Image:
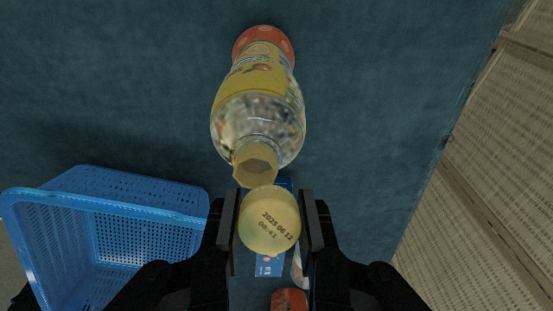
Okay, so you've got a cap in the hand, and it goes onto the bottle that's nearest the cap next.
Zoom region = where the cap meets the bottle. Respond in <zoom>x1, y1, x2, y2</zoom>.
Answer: <zoom>180, 120, 330, 270</zoom>
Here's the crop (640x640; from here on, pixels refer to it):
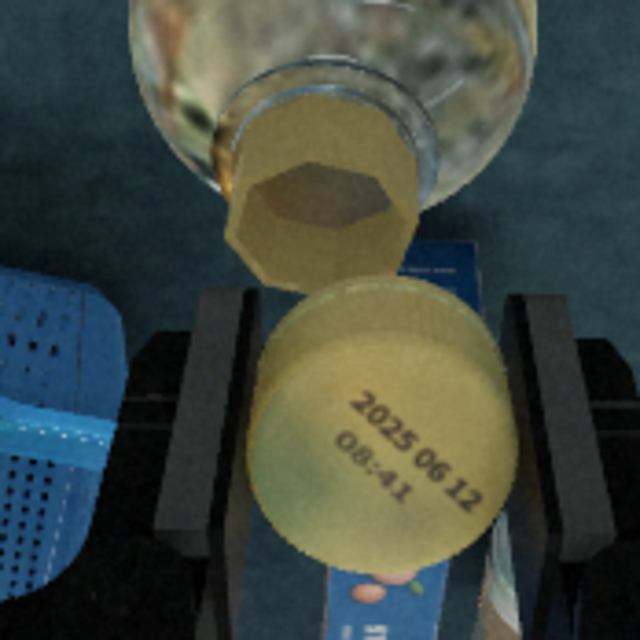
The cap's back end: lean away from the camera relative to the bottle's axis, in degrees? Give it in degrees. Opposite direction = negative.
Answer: -21
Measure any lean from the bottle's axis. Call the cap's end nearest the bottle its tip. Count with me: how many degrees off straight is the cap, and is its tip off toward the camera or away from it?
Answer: 21 degrees, away from the camera.
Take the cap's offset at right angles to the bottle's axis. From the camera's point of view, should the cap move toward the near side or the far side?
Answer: Toward the near side.
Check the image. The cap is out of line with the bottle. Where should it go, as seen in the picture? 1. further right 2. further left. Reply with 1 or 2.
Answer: 2
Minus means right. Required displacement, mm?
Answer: 8.4 mm
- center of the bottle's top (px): (320, 229)
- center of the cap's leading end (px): (381, 390)
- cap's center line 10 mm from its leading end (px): (382, 431)
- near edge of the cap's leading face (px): (386, 273)
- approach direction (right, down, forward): [-0.02, -0.60, 0.80]
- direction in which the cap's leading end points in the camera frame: [-0.04, -0.28, 0.96]
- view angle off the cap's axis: 28 deg
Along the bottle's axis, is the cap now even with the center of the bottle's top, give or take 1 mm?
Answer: no
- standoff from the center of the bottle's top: 19.1 mm
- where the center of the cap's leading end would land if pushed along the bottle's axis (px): (381, 282)
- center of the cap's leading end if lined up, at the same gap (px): (313, 336)
